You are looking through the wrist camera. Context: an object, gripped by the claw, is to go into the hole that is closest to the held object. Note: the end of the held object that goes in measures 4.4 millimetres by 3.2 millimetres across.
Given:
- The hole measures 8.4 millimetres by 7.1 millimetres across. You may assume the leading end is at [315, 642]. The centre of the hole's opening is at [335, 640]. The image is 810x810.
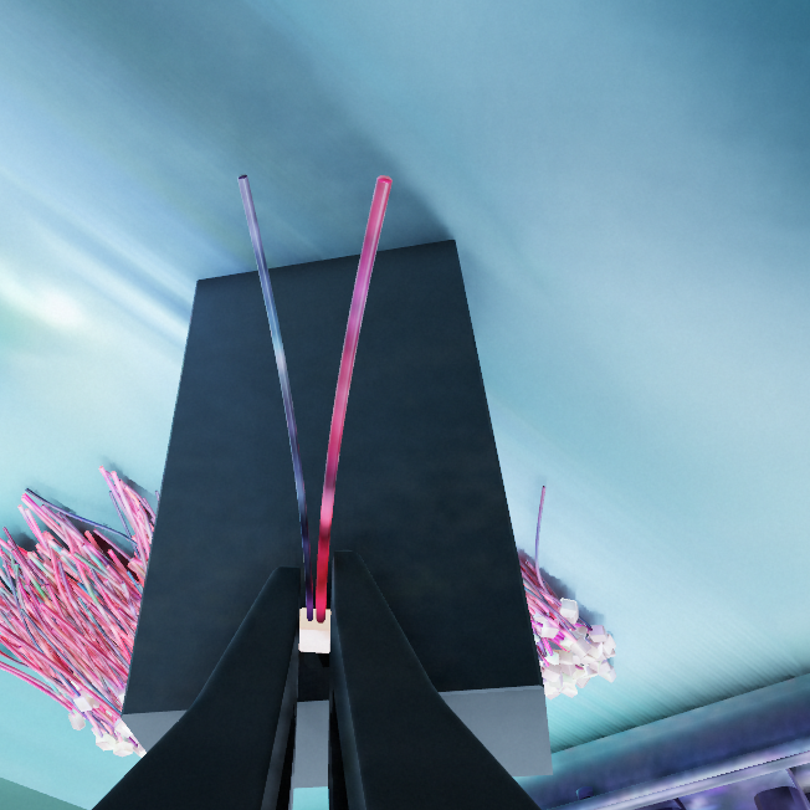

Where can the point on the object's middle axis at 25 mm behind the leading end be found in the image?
[316, 529]
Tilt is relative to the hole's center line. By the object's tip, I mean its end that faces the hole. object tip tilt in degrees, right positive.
-12
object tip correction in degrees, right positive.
12
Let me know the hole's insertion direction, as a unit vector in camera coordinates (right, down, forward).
[0.23, 0.77, 0.60]
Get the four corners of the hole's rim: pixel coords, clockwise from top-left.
[304, 617], [365, 612], [367, 664], [304, 669]
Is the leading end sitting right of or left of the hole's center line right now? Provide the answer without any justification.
Left
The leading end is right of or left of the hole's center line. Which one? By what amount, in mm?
2.5 mm left
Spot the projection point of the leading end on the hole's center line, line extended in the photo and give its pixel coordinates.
[333, 636]
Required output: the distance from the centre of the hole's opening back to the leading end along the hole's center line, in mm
1.0
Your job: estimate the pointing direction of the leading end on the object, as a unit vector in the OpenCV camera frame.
[0.02, 0.79, 0.61]
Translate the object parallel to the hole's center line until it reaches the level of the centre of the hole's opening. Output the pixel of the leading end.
[317, 646]
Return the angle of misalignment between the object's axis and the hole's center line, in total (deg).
12
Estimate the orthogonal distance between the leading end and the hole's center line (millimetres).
2.5
